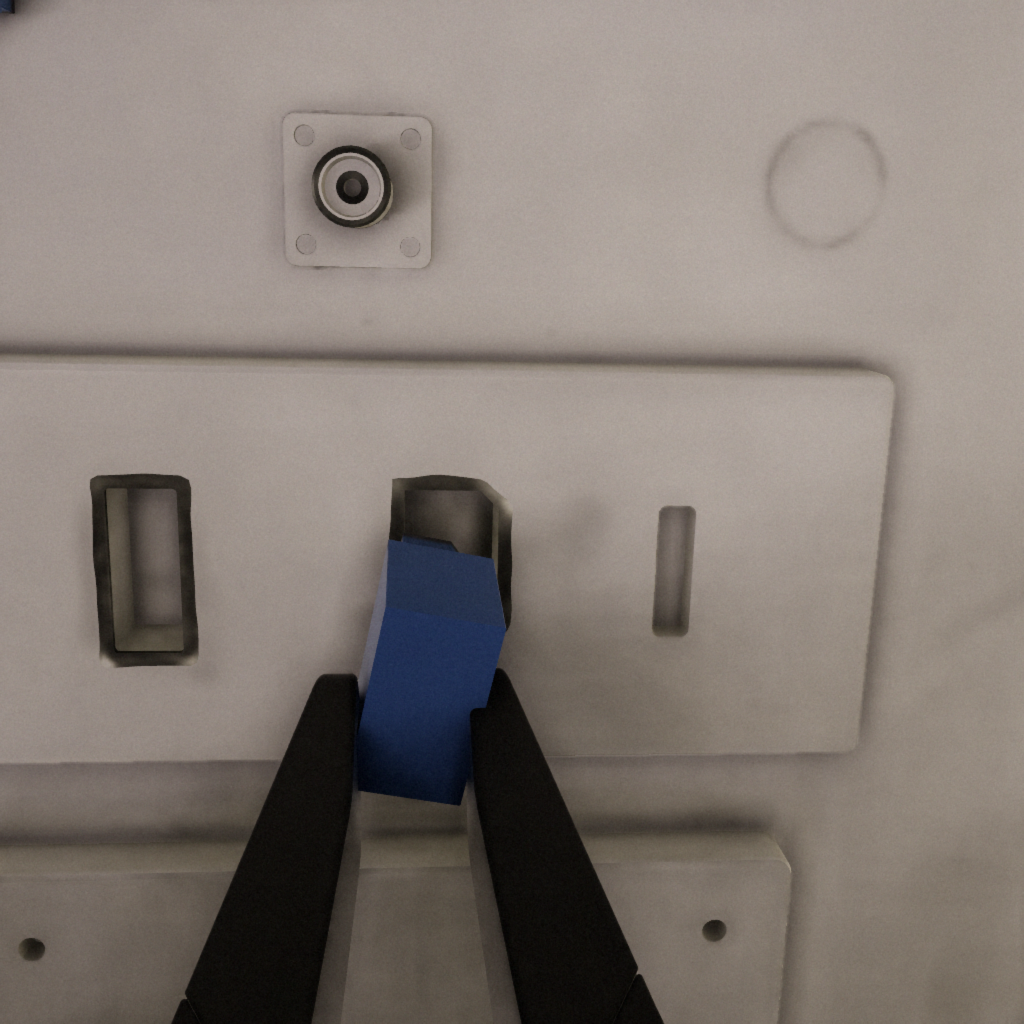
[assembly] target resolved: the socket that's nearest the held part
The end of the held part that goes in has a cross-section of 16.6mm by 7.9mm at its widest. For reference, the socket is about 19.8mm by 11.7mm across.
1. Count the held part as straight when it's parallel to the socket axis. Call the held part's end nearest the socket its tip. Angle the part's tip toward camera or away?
away
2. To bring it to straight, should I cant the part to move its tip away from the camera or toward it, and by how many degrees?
Tip away from the camera, 7°
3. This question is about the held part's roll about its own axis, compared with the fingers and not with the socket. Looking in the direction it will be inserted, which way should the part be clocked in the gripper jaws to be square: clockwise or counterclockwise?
Counterclockwise
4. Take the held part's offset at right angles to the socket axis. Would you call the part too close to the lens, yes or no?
No
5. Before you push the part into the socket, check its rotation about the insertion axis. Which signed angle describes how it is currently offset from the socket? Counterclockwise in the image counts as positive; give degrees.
-11°
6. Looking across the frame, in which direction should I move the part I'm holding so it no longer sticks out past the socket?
To the right.
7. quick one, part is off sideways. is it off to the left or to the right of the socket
to the left
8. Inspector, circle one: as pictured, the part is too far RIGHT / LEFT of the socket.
Left
